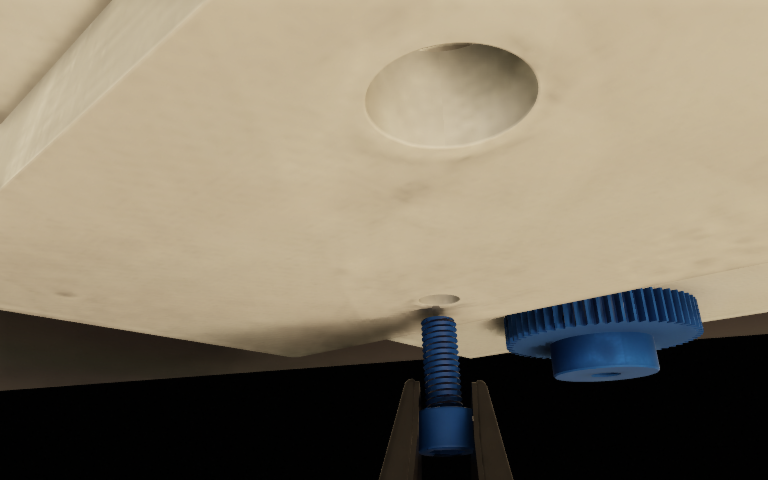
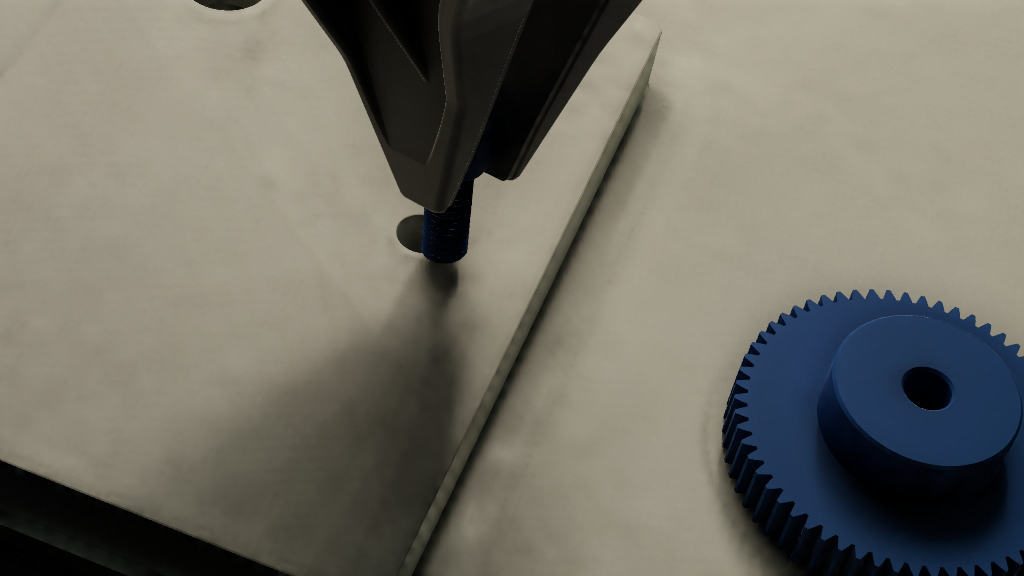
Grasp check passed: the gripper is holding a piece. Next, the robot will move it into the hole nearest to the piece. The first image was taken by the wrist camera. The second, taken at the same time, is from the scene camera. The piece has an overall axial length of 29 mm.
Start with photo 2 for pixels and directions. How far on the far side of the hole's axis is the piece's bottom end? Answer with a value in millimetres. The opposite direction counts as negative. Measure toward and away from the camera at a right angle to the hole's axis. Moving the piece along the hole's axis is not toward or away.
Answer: -5.6

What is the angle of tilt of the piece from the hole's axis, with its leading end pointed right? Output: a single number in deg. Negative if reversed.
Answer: 4

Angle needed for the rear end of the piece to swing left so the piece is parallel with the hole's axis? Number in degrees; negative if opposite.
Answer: -4

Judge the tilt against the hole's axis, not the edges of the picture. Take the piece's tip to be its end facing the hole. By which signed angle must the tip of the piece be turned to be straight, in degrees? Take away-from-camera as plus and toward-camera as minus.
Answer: +6°

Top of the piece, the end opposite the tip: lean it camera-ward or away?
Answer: Camera-ward
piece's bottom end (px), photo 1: x=438, y=322
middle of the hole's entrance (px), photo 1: x=439, y=300
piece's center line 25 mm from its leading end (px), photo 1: x=446, y=434
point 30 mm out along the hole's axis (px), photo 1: x=447, y=444
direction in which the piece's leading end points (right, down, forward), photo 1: [-0.02, -0.88, 0.48]
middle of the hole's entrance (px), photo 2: x=421, y=233
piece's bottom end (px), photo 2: x=444, y=249
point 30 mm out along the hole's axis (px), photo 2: x=441, y=113
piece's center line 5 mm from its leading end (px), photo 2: x=446, y=227
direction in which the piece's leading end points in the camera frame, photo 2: [-0.08, 0.73, 0.68]
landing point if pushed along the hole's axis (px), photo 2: x=442, y=261
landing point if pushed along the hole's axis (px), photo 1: x=437, y=308

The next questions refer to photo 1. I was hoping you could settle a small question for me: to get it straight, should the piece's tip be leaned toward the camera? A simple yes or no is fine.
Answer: Yes

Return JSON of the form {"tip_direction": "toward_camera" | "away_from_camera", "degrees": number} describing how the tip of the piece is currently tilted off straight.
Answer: {"tip_direction": "away_from_camera", "degrees": 7}
